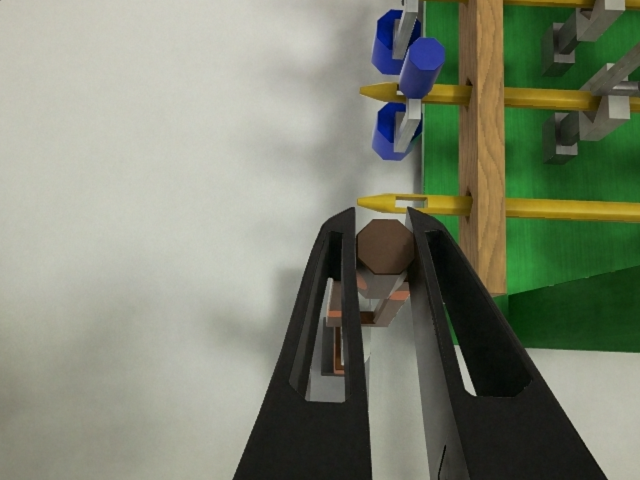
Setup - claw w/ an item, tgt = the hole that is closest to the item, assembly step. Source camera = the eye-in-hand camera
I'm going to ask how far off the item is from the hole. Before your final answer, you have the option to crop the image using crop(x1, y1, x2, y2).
crop(280, 300, 400, 420)
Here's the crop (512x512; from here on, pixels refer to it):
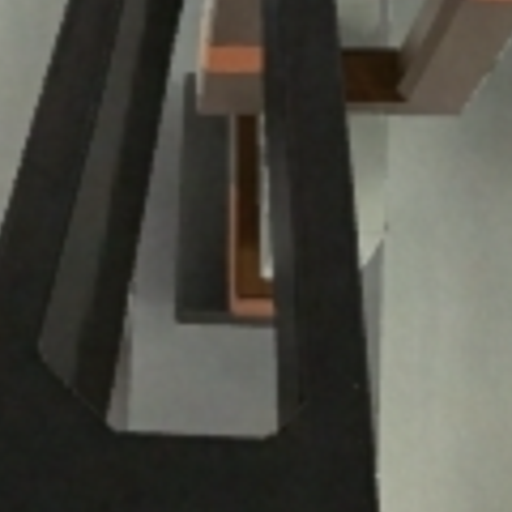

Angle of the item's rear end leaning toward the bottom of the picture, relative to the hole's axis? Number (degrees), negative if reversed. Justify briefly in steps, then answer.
Leading end at (280, 213)
50 mm back along its center line: (319, 113)
If it were straight, that would be at (315, 225)
The difference has a component of 112.9 px toward the top of the picture
At about 12.98 px/mm, that's 112.9 / 12.98 = 8.7 mm
Its rear end leans asin(8.7 / 50) = 10° that way, so its leading end points toward the bottom of the picture
=> -10

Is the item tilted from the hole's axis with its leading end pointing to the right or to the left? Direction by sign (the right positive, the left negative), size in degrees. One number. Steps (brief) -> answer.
Leading end at (280, 213)
50 mm back along its center line: (319, 113)
If it were straight, that would be at (315, 225)
The difference has a component of 6.0 px to the right
At about 12.78 px/mm, that's 6.0 / 12.78 = 0.5 mm
Its rear end leans asin(0.5 / 50) = 1° that way, so its leading end points to the left
=> -1

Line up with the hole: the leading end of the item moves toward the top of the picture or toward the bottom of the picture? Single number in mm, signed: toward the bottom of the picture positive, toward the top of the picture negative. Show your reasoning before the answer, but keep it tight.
Leading end at (280, 213), hole at (254, 199)
Gap along the axis ≈ 13.9 mm
Pushed straight in, it lands at (272, 211)
Its miss has a component of 11.5 px toward the bottom of the picture
Scale that way ≈ 9.84 px/mm
Offset = 11.5 / 9.84 = 1.2 mm
=> -1.2

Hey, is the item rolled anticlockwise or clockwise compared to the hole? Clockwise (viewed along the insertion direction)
anticlockwise

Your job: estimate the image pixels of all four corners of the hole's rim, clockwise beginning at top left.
(184, 71), (334, 78), (326, 330), (173, 323)

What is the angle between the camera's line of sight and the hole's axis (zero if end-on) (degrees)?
3 degrees

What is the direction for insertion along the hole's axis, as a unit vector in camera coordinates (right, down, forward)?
[-0.01, 0.17, 0.99]

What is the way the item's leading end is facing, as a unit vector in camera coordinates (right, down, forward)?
[-0.02, 0.34, 0.94]

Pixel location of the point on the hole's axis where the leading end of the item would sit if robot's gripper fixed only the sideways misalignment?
(261, 201)
